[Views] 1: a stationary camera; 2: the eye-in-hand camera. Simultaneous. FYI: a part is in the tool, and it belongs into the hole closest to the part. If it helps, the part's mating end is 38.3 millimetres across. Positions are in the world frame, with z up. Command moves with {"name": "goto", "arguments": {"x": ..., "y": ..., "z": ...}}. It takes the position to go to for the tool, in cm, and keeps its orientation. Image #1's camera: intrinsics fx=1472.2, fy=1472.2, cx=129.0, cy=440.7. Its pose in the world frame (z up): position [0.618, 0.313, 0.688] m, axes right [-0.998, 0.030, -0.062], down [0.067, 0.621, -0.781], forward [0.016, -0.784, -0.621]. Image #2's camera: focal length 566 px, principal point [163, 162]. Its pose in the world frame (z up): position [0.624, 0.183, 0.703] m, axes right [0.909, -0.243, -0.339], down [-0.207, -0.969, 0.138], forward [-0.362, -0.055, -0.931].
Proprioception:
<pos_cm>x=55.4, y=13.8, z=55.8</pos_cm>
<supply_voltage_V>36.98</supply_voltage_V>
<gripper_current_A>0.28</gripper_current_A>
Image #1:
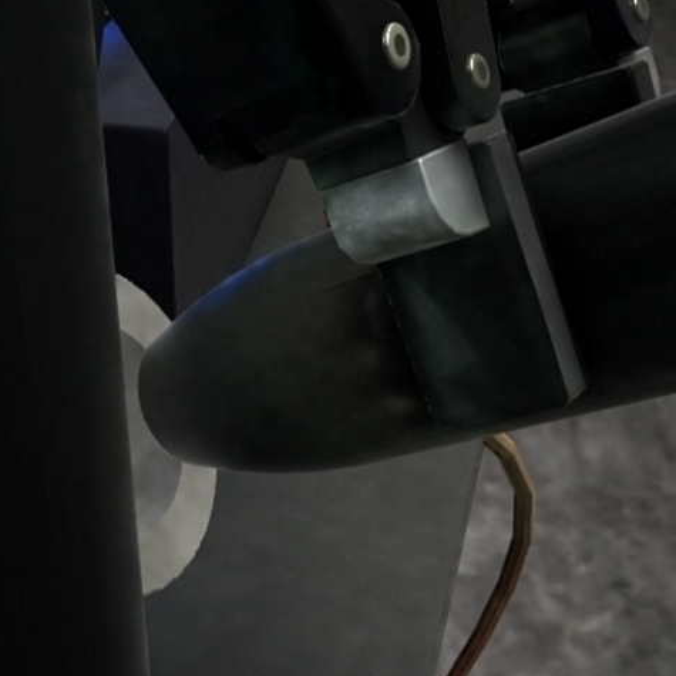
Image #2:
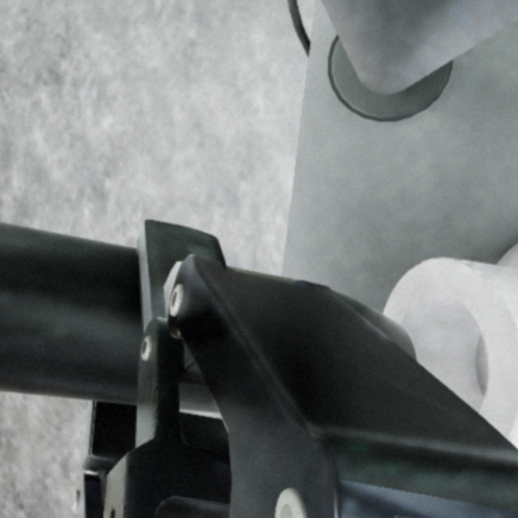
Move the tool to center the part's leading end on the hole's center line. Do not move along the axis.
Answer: {"name": "goto", "arguments": {"x": 55.4, "y": 14.0, "z": 55.7}}
